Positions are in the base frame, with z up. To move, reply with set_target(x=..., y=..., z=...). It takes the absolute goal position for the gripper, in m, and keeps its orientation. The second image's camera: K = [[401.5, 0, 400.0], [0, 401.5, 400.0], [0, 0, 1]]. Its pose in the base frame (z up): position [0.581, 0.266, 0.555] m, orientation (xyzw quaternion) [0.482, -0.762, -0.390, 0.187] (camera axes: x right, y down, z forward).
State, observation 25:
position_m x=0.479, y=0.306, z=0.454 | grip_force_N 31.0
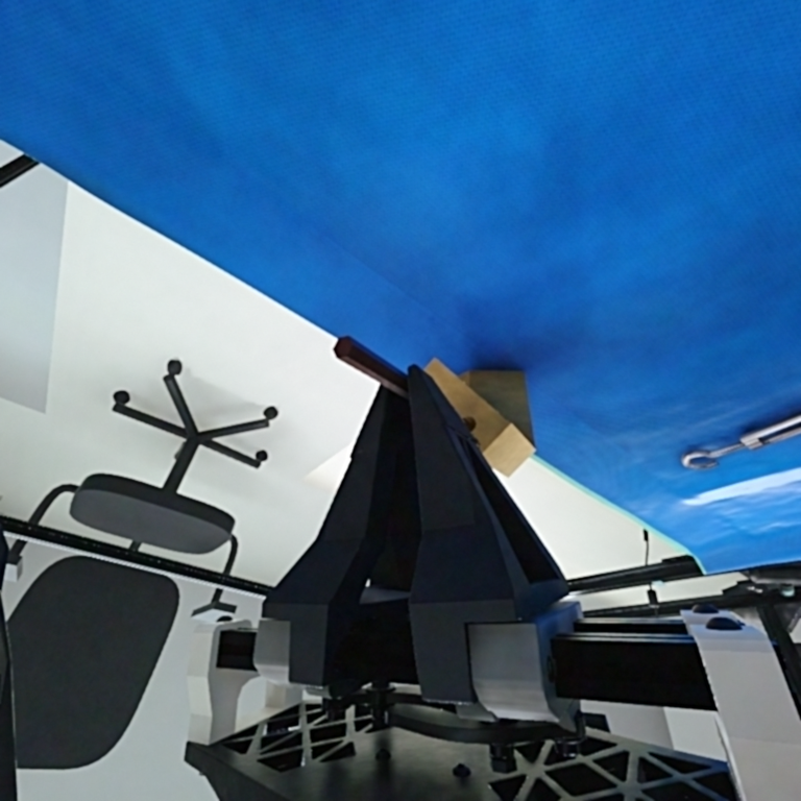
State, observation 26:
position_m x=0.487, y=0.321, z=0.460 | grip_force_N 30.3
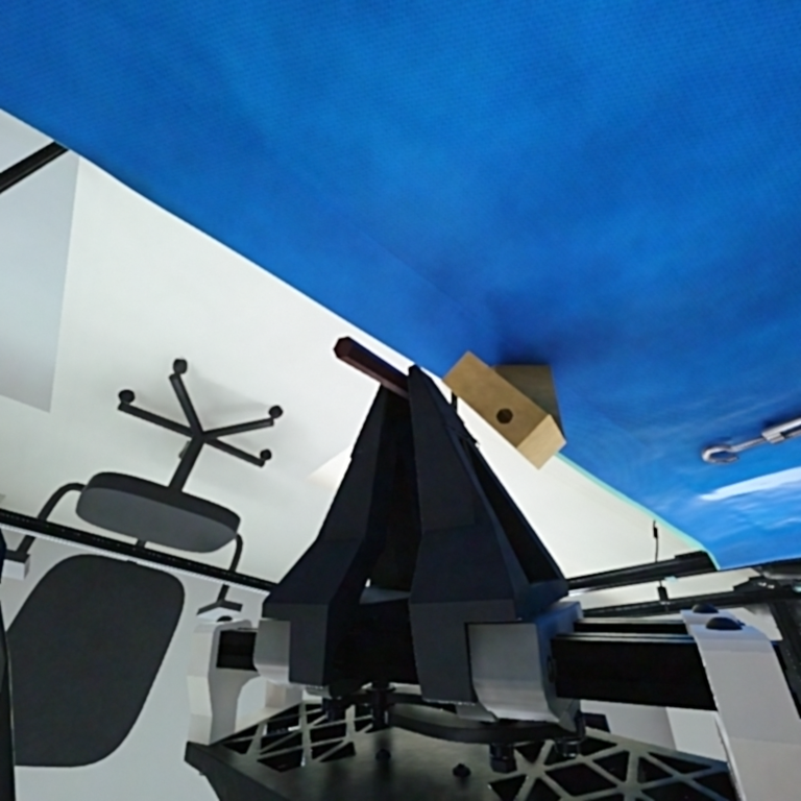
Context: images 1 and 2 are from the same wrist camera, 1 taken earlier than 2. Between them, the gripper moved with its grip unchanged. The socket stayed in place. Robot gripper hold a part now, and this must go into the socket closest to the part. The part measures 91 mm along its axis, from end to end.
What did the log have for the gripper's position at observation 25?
x=0.479, y=0.306, z=0.454
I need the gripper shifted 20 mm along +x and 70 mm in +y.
set_target(x=0.507, y=0.391, z=0.460)
